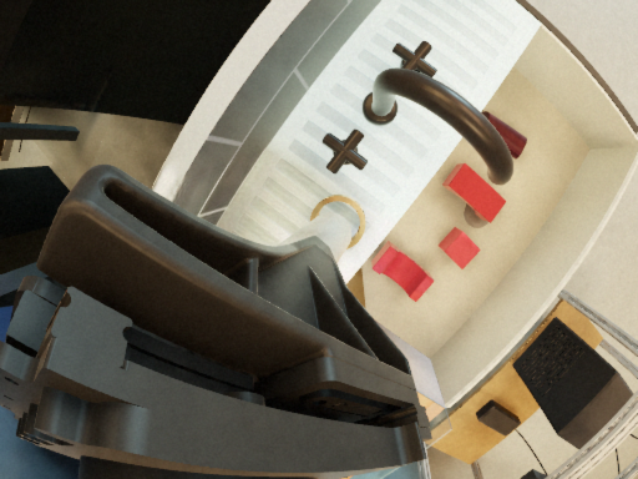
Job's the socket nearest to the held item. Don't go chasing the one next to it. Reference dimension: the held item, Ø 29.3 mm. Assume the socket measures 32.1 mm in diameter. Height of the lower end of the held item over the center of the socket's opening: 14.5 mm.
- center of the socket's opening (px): (337,223)
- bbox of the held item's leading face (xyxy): [310, 212, 351, 253]
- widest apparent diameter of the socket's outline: 45 px
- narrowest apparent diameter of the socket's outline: 44 px
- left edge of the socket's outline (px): (315,223)
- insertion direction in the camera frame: [0.13, -0.21, 0.97]
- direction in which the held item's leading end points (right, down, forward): [0.27, -0.26, 0.93]
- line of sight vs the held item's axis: 20°
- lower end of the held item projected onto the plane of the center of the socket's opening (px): (332,229)
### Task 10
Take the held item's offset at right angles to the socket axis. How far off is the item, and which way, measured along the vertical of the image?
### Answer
4 mm toward the bottom
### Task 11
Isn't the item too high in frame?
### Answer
No
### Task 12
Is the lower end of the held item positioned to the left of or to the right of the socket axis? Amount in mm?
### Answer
4 mm left
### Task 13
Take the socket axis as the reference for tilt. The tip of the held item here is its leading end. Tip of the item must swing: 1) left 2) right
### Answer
1
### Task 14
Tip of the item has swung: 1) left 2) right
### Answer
2
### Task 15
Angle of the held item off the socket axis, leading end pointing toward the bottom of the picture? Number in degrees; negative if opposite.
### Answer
-4
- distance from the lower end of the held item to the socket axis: 6 mm
